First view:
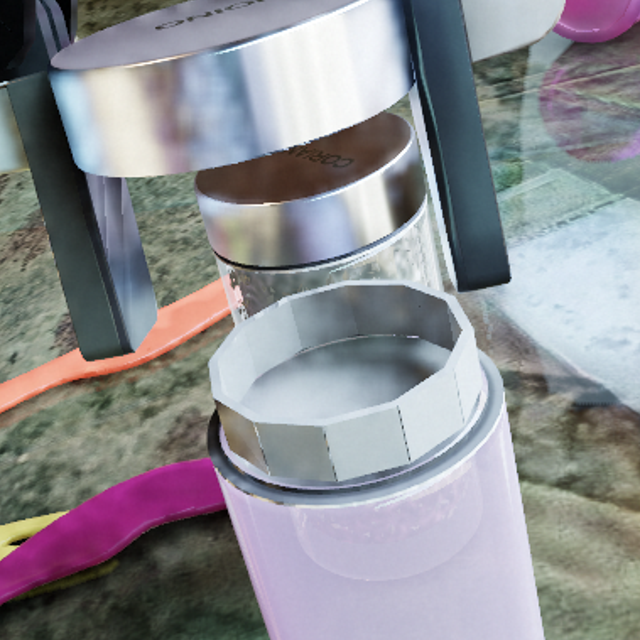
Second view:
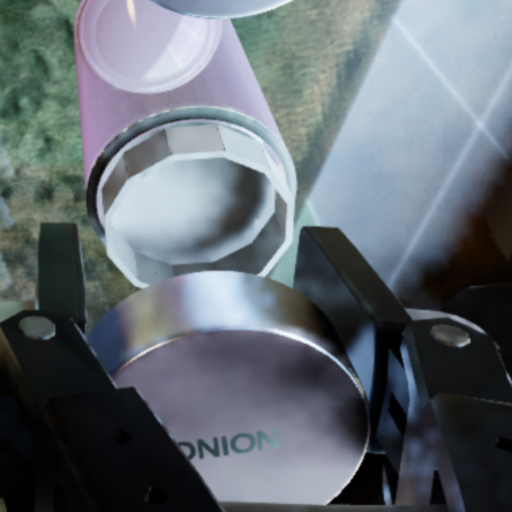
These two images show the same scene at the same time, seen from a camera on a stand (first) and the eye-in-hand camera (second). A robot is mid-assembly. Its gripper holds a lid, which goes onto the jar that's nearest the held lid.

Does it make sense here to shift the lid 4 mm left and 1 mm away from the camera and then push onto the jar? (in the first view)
Not yet. That move goes the wrong way. Tilt the lid's tail end 6 degrees towards the camera, pivoting on its leading end. Shift the lid 4 mm right and 1 mm away from the camera. Then push it straight on.
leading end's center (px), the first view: [242, 115]
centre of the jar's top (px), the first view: [335, 345]
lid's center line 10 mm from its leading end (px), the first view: [223, 35]
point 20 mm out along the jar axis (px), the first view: [304, 219]
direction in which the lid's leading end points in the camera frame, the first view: [0.24, 0.89, 0.39]
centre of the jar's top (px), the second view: [198, 229]
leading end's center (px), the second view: [207, 381]
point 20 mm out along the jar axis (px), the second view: [216, 303]
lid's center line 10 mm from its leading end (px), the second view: [220, 430]
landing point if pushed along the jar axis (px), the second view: [176, 233]
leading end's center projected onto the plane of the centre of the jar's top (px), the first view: [306, 356]
